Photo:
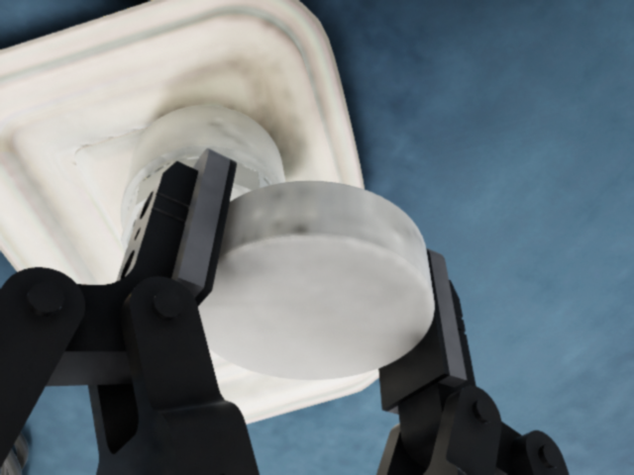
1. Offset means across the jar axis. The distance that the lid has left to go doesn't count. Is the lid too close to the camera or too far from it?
Too close
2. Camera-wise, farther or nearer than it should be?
Nearer
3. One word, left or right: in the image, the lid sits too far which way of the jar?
right
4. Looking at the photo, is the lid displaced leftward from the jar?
No
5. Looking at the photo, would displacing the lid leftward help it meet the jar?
Yes
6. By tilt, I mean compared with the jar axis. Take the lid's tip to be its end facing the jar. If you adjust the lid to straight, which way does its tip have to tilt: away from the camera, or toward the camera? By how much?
Away from the camera, 12 degrees
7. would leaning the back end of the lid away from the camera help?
no
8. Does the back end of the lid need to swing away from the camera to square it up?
No
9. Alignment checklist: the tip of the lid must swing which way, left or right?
left
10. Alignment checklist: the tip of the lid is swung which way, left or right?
right
